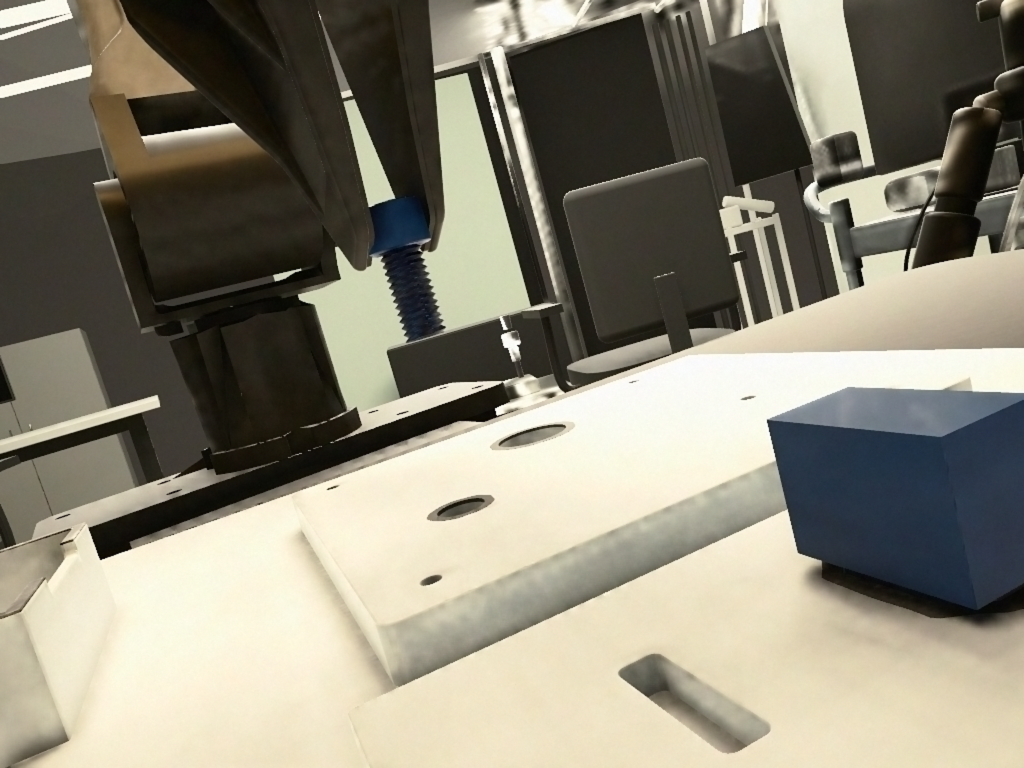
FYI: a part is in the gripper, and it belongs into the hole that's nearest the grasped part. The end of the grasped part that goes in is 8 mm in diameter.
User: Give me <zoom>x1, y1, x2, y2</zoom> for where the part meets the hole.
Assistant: <zoom>280, 190, 710, 620</zoom>
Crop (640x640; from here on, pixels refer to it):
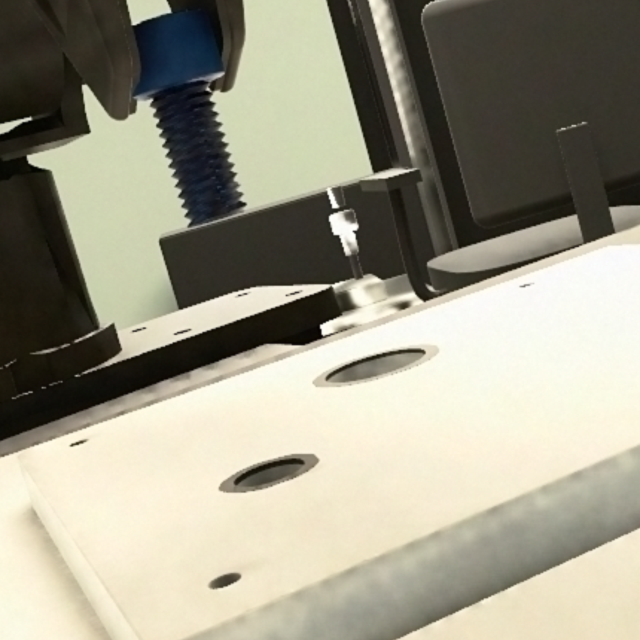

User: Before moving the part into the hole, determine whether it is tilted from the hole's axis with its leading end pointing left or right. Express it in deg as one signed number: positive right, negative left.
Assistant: 0.9

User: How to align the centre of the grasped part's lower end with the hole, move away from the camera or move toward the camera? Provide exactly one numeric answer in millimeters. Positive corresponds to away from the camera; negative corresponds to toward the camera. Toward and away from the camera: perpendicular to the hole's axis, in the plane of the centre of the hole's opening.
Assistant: -7

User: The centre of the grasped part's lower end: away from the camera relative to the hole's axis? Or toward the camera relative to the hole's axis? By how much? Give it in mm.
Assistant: away, 7 mm

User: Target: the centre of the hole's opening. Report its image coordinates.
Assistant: (269, 472)

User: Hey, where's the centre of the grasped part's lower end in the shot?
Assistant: (218, 219)

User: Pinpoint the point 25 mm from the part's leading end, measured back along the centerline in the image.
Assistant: (158, 25)

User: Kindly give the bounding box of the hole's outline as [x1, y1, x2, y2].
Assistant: [233, 458, 304, 487]

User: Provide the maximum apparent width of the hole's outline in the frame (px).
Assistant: 73 px

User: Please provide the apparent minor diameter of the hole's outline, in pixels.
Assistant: 19 px

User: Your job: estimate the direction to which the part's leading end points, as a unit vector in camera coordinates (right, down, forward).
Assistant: [0.28, 0.95, 0.11]

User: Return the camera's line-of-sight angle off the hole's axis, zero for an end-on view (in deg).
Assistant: 74.9 deg

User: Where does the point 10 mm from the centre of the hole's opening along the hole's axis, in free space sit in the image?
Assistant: (246, 396)

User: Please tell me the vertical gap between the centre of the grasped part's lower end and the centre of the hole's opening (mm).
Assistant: 32 mm

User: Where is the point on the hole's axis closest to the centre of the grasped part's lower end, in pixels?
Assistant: (197, 227)

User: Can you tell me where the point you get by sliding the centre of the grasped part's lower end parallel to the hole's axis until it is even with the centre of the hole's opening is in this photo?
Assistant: (286, 453)
